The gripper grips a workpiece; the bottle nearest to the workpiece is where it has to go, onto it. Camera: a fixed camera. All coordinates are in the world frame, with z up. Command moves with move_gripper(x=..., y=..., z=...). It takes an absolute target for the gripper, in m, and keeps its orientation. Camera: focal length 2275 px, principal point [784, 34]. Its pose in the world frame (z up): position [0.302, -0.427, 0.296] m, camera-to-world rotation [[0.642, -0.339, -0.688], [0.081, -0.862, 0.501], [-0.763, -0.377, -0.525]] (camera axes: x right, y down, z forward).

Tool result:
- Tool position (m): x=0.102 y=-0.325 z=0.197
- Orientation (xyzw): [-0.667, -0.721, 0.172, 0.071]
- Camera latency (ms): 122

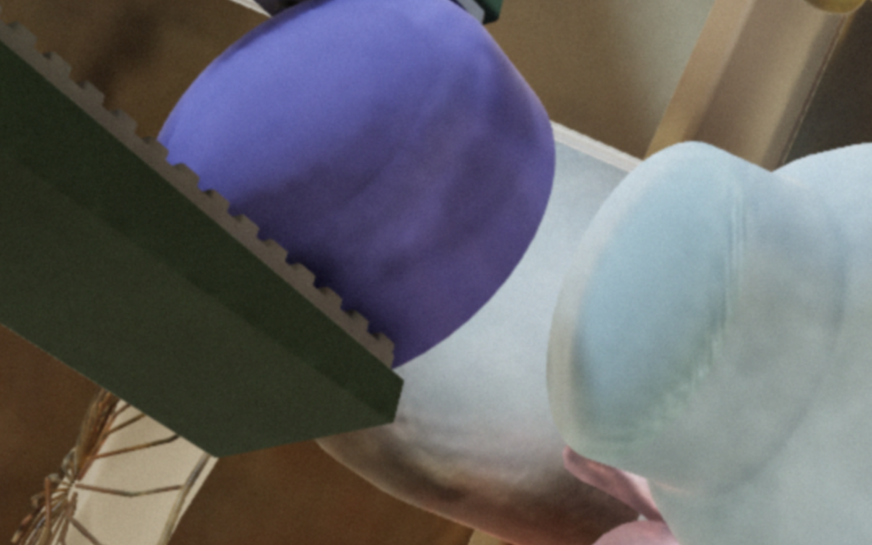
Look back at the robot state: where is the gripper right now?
x=0.102 y=-0.325 z=0.197
